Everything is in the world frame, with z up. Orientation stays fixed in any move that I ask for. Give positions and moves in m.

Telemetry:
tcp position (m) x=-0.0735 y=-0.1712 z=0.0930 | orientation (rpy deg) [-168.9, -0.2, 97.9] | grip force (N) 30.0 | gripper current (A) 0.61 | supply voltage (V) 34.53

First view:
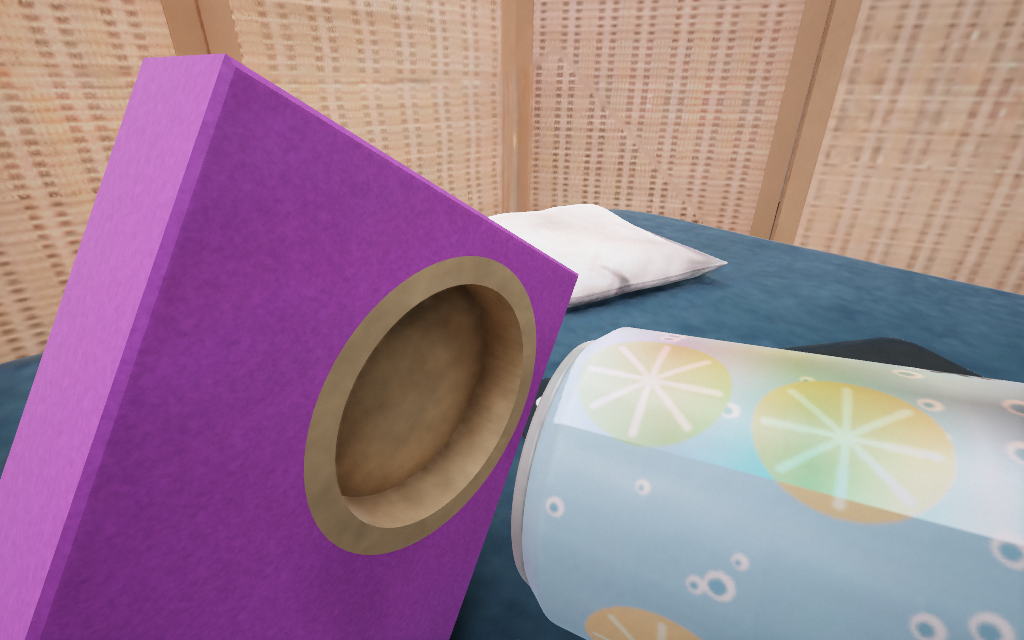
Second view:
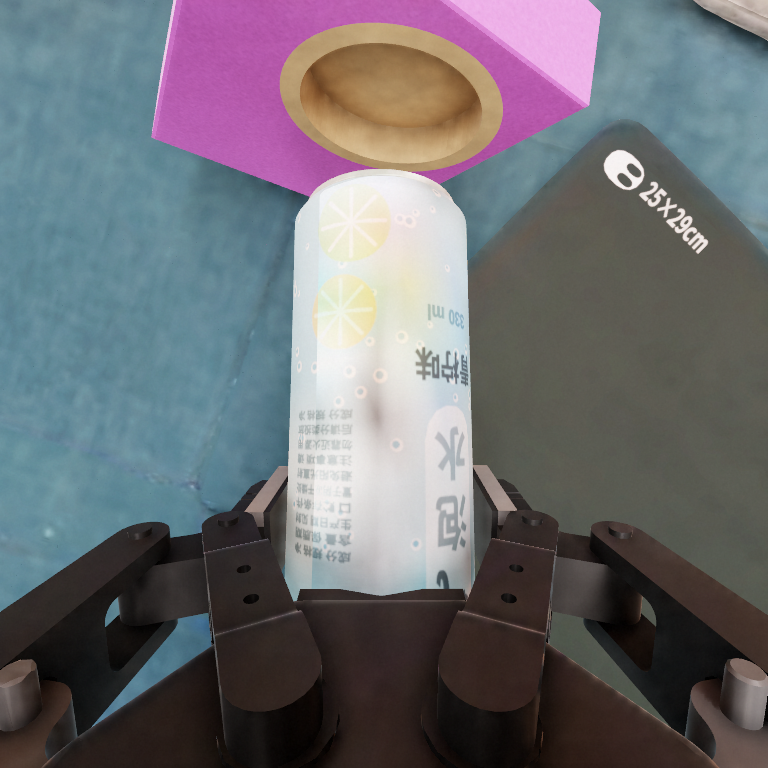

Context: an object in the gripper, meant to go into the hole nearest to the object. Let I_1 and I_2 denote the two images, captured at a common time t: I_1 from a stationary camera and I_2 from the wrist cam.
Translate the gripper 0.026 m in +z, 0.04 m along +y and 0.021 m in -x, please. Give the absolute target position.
x=-0.0945 y=-0.1312 z=0.1190
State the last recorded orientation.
[-168.9, -0.2, 97.9]
